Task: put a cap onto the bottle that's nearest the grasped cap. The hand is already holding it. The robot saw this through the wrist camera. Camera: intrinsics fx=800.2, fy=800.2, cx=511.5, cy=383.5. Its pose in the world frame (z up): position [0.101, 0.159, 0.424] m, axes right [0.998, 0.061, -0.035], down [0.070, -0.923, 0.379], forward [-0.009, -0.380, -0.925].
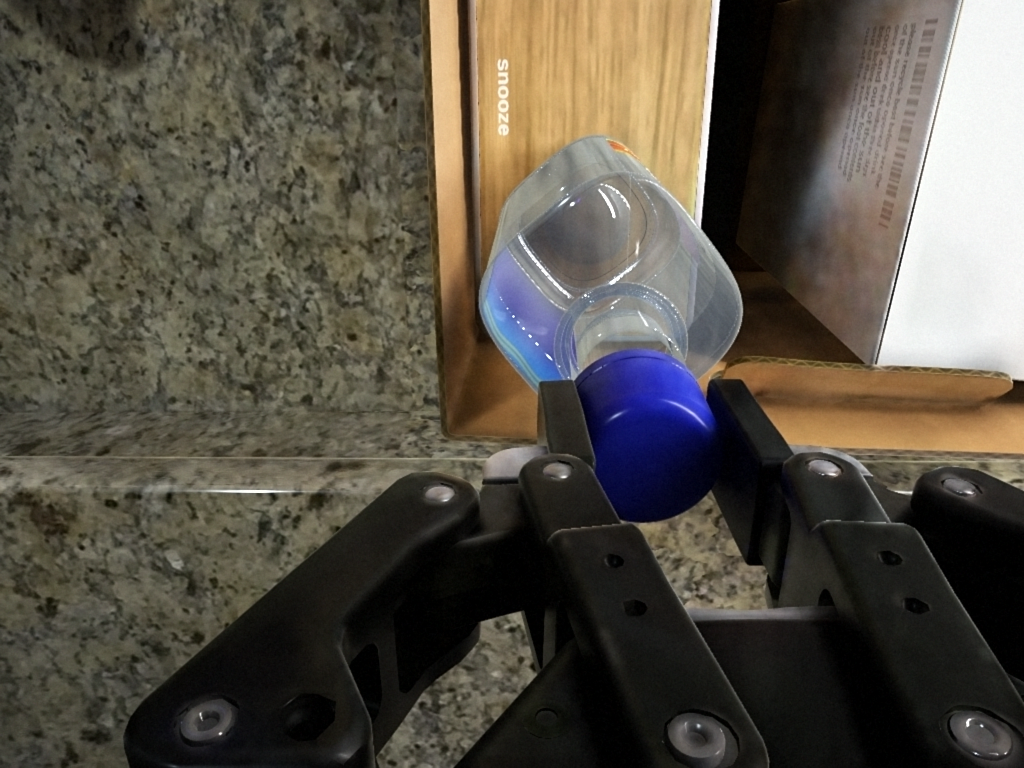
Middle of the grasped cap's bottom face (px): [632, 411]
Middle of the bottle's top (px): [629, 378]
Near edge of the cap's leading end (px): [616, 351]
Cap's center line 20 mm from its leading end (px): [648, 462]
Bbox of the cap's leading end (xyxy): [562, 348, 701, 470]
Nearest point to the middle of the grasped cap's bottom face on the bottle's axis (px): [631, 385]
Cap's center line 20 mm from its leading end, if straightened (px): [642, 453]
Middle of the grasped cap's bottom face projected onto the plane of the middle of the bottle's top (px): [630, 404]
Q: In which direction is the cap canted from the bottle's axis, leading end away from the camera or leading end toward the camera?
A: Toward
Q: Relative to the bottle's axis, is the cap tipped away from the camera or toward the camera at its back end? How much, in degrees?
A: Away, 6°
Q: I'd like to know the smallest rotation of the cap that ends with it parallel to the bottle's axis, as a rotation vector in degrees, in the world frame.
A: [-5, -4, 0]
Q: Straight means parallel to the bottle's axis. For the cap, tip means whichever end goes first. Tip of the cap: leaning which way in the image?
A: Left
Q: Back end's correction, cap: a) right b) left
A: b
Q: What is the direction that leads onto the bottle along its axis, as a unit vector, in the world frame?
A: [0.00, 0.00, -1.00]
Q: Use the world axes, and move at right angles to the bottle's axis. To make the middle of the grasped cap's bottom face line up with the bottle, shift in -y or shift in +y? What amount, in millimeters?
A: +y, 6.0 mm
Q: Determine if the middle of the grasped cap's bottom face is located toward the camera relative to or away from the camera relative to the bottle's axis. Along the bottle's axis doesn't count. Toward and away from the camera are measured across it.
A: Away
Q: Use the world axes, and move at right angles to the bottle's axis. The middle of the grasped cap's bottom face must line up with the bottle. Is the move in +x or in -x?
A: -x
